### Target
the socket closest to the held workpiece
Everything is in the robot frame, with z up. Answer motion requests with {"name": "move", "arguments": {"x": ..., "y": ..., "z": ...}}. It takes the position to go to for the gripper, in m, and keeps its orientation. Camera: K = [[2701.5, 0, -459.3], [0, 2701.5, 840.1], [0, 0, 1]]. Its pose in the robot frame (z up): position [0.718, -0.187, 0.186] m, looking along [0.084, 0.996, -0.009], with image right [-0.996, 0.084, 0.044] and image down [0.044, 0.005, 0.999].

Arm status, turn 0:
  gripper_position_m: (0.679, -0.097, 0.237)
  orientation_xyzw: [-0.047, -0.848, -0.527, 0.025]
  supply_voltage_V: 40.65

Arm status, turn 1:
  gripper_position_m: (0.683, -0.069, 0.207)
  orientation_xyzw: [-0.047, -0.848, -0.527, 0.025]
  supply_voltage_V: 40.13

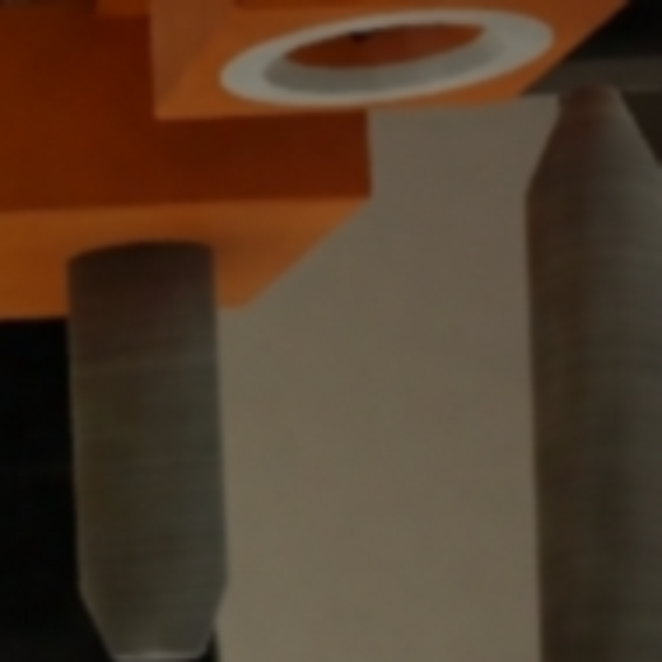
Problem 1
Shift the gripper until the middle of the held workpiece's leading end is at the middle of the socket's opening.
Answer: {"name": "move", "arguments": {"x": 0.691, "y": -0.066, "z": 0.204}}

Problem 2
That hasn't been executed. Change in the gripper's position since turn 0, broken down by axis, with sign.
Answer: (0.004, 0.028, -0.030)

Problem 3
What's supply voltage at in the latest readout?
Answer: 40.13 V
